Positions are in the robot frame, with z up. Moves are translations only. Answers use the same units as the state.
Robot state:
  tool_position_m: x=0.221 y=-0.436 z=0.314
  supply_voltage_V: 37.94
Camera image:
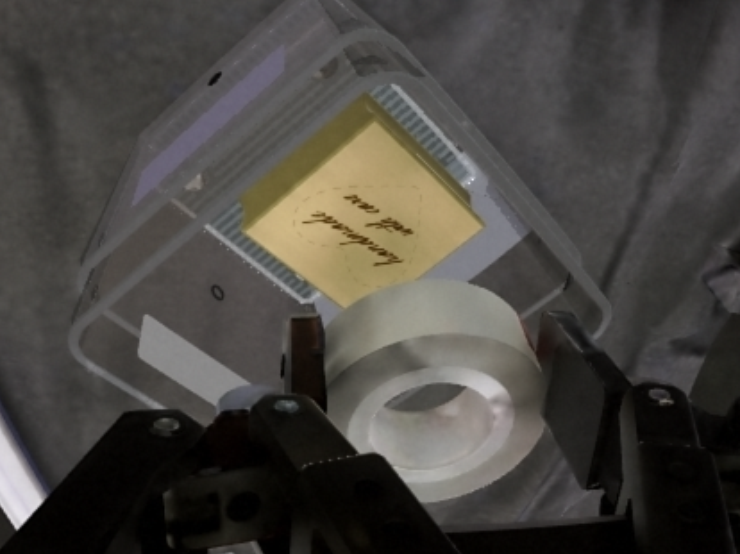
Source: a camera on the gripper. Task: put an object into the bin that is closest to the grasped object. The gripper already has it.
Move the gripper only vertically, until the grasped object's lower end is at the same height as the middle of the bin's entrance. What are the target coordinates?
x=0.221 y=-0.436 z=0.308

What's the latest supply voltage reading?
37.94 V
